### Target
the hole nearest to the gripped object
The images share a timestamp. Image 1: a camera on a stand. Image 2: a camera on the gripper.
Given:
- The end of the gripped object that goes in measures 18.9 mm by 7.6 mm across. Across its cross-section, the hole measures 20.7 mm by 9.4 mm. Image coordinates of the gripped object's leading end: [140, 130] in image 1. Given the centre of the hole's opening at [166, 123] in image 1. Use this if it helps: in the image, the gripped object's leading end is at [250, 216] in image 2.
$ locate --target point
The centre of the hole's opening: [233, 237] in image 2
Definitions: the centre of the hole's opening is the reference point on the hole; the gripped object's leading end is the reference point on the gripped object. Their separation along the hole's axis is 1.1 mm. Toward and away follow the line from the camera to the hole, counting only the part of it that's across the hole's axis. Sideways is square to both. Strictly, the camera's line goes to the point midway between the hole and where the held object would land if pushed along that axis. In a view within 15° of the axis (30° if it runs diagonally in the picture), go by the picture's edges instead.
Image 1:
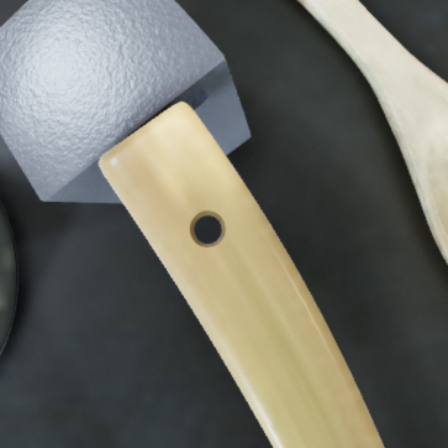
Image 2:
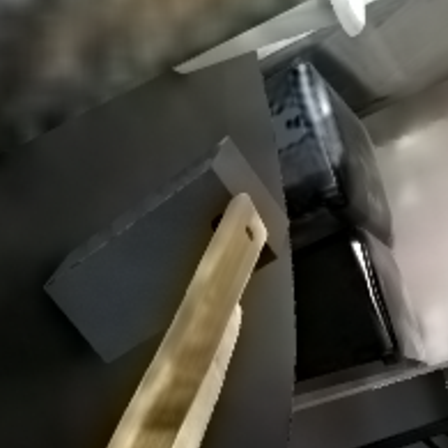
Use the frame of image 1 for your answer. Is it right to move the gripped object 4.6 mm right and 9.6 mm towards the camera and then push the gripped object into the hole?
No. That move goes the wrong way. Roll the gripped object 9° counterclockwise, as seen from its back end. Shift the gripped object 4.6 mm right and 9.6 mm away from the camera. Then guide it straight in.
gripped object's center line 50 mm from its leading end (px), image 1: [298, 382]
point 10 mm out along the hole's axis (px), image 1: [196, 165]
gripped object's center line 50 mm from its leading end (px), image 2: [224, 273]
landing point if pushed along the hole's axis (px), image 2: [250, 215]
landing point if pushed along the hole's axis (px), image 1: [136, 125]
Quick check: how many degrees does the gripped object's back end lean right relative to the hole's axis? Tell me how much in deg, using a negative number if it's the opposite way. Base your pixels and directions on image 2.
0
